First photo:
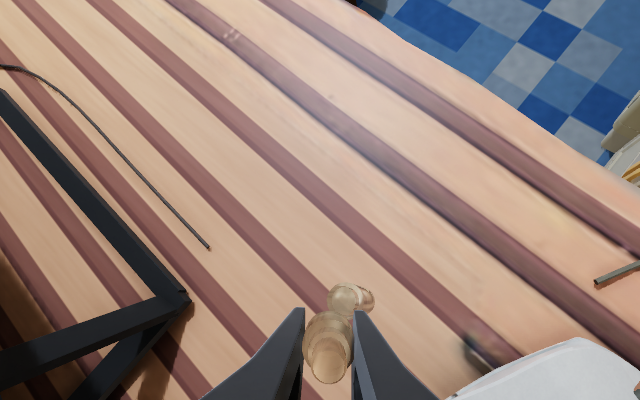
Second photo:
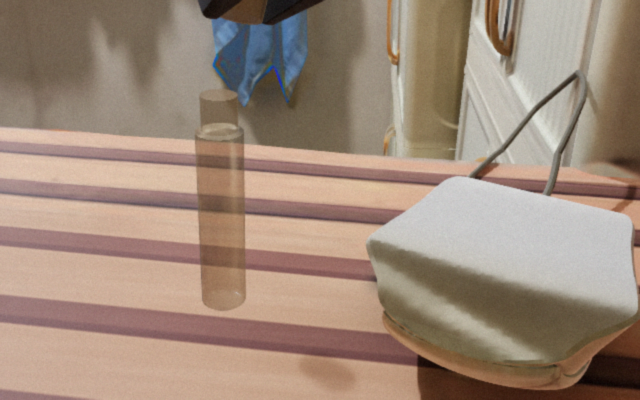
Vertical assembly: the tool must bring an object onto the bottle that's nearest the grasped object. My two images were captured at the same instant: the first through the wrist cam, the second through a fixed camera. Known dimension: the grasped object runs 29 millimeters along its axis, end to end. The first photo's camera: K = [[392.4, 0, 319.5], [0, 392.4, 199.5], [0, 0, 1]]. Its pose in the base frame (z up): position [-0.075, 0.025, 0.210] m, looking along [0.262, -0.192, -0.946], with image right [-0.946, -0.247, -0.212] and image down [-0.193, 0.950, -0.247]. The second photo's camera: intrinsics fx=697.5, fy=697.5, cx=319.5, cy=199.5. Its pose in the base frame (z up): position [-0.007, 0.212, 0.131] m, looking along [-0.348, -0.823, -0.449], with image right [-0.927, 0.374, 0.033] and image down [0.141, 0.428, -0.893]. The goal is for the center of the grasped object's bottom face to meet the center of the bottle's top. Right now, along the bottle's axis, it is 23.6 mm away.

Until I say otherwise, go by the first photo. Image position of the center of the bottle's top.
(341, 300)

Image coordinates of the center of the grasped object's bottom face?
(329, 335)

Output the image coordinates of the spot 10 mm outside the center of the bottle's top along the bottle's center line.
(336, 300)

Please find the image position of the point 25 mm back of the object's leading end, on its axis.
(328, 361)

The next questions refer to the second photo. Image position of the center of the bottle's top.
(218, 94)

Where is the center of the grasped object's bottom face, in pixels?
(235, 15)

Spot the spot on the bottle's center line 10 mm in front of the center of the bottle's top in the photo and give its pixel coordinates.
(217, 59)

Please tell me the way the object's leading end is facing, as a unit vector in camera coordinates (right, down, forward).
[-0.26, 0.86, 0.44]

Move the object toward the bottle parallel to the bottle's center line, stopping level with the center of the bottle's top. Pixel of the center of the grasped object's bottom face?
(237, 104)

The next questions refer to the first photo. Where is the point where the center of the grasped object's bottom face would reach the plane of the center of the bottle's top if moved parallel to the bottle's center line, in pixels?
(342, 329)

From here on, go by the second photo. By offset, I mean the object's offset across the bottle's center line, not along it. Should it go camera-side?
No.

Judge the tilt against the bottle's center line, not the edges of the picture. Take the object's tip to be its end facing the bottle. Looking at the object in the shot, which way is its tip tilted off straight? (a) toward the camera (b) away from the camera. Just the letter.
b

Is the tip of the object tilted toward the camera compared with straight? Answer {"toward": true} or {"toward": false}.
{"toward": false}

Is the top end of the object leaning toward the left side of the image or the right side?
Right side

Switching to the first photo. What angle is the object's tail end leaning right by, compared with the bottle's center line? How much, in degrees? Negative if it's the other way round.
+11

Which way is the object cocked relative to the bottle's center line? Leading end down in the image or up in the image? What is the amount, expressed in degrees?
up, 8°

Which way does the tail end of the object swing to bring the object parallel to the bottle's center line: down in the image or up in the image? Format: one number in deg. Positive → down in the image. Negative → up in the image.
-8
